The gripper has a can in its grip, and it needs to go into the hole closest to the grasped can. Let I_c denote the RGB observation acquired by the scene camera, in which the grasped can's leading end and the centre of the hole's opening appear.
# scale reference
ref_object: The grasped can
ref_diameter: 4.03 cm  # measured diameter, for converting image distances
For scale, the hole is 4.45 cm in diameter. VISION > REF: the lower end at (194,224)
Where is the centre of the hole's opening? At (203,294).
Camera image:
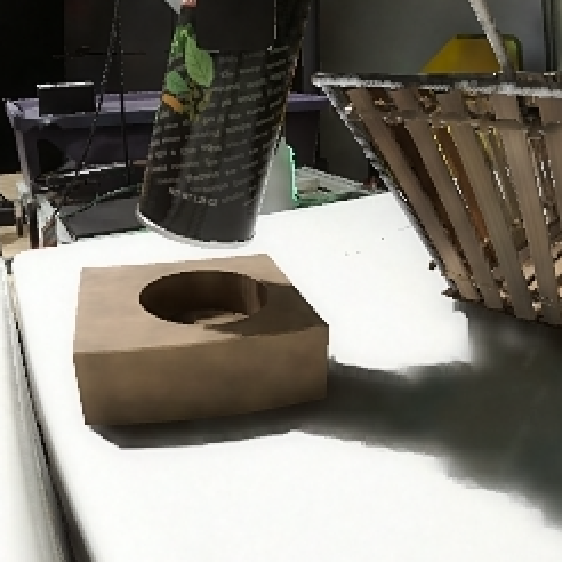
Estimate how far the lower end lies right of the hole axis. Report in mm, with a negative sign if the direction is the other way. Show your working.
Lower end at (194,224), hole at (203,294)
Gap along the axis ≈ 24.6 mm
Pushed straight in, it lands at (197,291)
Its miss has a component of 6.0 px left
Scale that way ≈ 2.91 px/mm
Offset = 6.0 / 2.91 = 2.1 mm
Answer: -2.1

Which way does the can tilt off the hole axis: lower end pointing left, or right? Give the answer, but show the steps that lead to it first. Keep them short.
Lower end at (194,224)
50 mm back along its center line: (228,77)
If it were straight, that would be at (191,73)
The difference has a component of 37.3 px right
At about 3.14 px/mm, that's 37.3 / 3.14 = 11.9 mm
Its upper end leans asin(11.9 / 50) = 14° that way, so its lower end points left
Answer: Left
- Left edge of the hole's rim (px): (139,296)
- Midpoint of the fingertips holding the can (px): (241,55)
